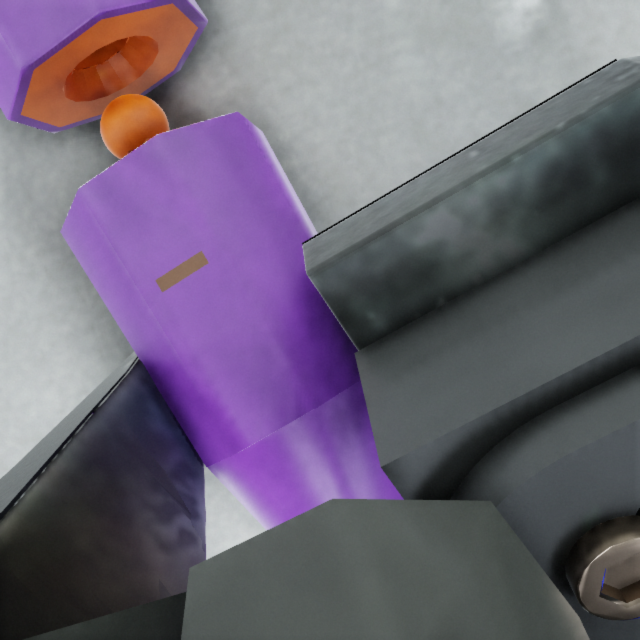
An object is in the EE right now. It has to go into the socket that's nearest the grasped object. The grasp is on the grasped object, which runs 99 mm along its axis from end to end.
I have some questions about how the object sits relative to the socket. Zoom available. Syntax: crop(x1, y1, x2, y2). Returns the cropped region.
crop(0, 0, 310, 310)
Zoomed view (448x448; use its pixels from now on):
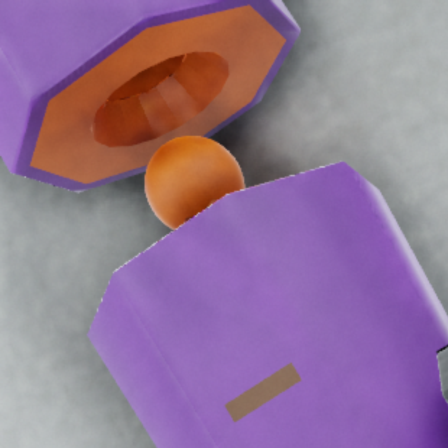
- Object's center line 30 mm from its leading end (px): (303, 372)
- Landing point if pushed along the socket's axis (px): (148, 108)

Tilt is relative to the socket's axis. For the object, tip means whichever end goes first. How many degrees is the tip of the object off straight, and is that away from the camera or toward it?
4.0°, away from the camera
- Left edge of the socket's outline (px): (96, 137)
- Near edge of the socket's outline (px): (144, 71)
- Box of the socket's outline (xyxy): [94, 53, 225, 143]

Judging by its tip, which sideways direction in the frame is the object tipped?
Right
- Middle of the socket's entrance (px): (161, 100)
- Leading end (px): (171, 145)
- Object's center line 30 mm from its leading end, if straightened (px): (311, 371)
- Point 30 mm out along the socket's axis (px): (301, 326)
